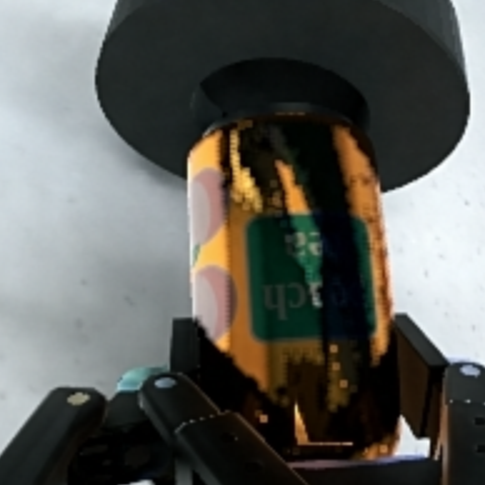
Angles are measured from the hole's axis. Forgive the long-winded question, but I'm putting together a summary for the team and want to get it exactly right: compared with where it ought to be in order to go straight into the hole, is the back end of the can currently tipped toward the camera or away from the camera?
Away

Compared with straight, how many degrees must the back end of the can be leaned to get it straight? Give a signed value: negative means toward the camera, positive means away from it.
-7.7°

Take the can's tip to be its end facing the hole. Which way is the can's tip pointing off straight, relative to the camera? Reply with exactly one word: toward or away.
toward

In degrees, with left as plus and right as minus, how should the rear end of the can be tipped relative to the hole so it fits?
+9.5°

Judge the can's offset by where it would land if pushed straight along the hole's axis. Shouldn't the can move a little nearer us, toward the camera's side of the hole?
No

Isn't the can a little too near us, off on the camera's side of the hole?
Yes

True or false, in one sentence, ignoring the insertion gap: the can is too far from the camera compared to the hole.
False, it is not too far from the camera.
